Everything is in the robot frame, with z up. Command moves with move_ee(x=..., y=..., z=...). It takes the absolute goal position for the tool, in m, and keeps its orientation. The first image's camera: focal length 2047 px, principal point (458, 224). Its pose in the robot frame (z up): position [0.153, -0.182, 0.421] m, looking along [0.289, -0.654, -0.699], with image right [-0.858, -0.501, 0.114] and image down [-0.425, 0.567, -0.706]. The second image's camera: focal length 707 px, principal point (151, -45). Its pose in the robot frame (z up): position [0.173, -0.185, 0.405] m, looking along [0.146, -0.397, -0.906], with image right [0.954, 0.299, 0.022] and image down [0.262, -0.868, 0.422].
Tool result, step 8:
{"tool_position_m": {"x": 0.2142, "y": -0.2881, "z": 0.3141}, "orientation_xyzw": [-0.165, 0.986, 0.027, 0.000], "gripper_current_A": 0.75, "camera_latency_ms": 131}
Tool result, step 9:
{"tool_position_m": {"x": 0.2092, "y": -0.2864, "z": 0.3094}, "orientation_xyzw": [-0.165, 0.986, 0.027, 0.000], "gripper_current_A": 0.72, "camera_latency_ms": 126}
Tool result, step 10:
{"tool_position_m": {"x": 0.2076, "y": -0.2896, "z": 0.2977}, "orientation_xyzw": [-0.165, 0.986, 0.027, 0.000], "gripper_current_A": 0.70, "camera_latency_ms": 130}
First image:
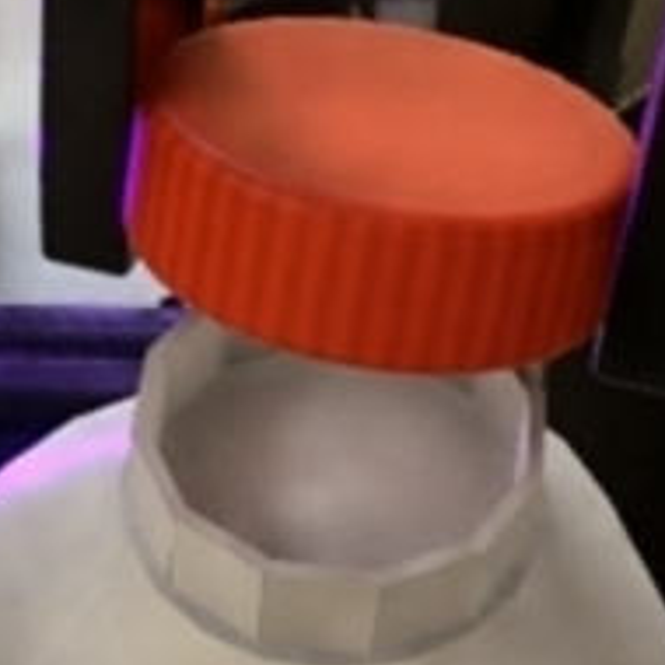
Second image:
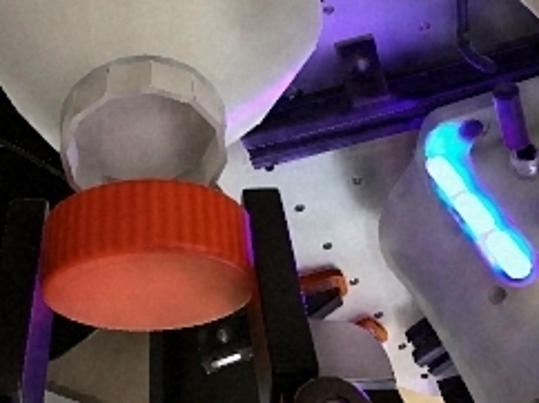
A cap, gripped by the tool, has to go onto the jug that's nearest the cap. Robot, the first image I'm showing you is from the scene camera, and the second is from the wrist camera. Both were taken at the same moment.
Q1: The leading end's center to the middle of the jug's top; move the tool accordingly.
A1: move_ee(x=0.2053, y=-0.2831, z=0.2862)

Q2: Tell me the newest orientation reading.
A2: [-0.165, 0.986, 0.027, 0.000]

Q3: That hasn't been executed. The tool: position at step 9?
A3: {"x": 0.2092, "y": -0.2864, "z": 0.3094}

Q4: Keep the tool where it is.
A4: move_ee(x=0.2076, y=-0.2896, z=0.2977)
